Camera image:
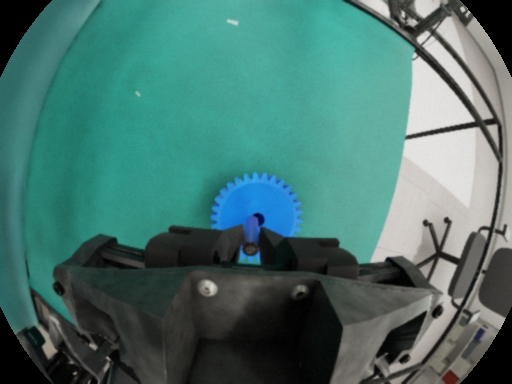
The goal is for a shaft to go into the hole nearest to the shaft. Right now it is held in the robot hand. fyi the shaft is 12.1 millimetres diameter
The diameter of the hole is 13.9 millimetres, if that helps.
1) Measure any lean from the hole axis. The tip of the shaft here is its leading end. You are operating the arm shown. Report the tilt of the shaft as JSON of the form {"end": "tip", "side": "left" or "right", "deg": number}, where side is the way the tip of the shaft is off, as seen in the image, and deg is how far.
{"end": "tip", "side": "right", "deg": 4}

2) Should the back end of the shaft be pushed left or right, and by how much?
Right, 4°

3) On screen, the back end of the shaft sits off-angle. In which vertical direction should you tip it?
Up

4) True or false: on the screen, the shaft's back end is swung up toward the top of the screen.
False

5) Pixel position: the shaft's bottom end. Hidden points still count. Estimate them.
[251, 221]

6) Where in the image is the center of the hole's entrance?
[257, 219]

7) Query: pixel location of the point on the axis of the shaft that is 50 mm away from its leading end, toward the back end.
[250, 247]

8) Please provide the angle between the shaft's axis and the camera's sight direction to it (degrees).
22 degrees

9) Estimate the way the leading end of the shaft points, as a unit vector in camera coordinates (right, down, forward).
[0.00, -0.23, 0.97]

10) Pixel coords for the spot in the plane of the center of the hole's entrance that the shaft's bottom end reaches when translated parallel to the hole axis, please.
[251, 217]
